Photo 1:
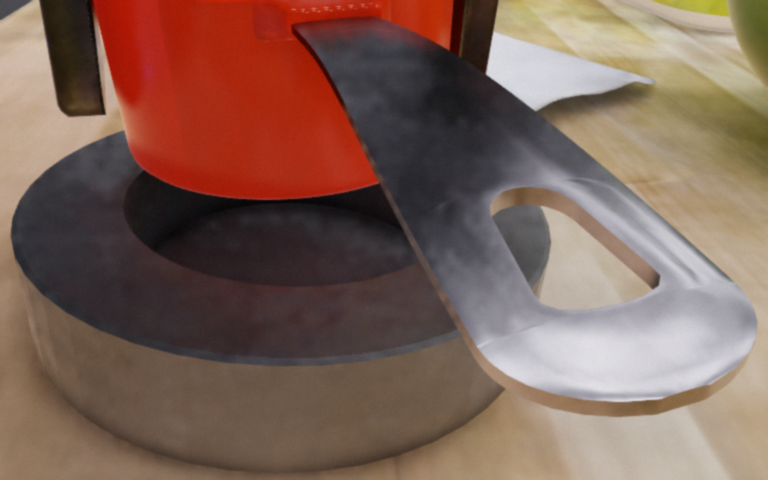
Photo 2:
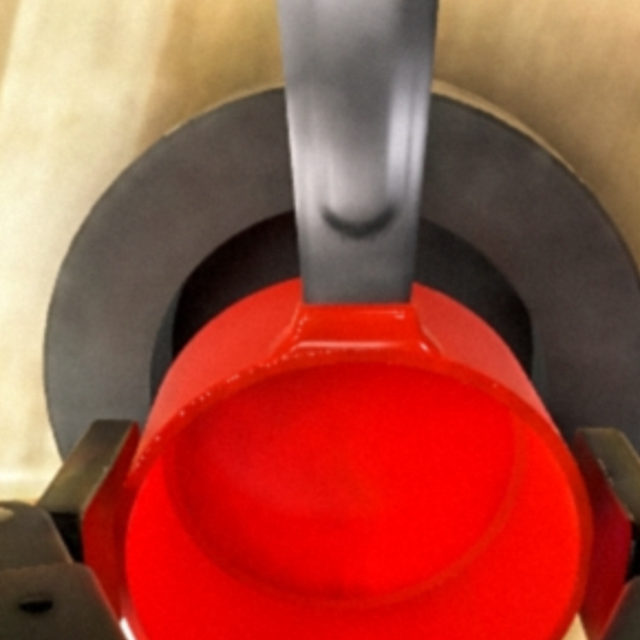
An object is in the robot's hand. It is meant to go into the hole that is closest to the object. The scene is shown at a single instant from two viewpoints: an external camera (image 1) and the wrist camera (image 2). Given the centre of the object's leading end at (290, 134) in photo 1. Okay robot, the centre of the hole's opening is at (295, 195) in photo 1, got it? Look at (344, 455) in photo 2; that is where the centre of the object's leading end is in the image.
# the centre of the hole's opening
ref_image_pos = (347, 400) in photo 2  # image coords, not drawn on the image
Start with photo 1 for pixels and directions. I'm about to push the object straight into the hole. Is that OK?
No. Swing the object's tail end 5 degrees right, pivoting on its leading end. Shift the object 4 mm toward the camera. Then slide it straight in.
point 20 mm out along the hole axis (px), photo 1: (297, 98)
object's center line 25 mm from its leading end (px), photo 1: (279, 2)
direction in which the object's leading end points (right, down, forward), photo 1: [0.00, 0.86, 0.50]
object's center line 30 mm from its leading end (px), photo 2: (354, 566)
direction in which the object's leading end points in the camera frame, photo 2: [-0.01, -0.43, 0.90]
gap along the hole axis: 11 mm
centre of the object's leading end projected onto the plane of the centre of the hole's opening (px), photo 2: (347, 424)
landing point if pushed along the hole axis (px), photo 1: (289, 185)
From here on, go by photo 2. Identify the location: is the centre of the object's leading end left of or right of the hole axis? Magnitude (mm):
0 mm
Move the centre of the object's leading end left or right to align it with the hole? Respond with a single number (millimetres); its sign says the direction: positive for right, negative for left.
0
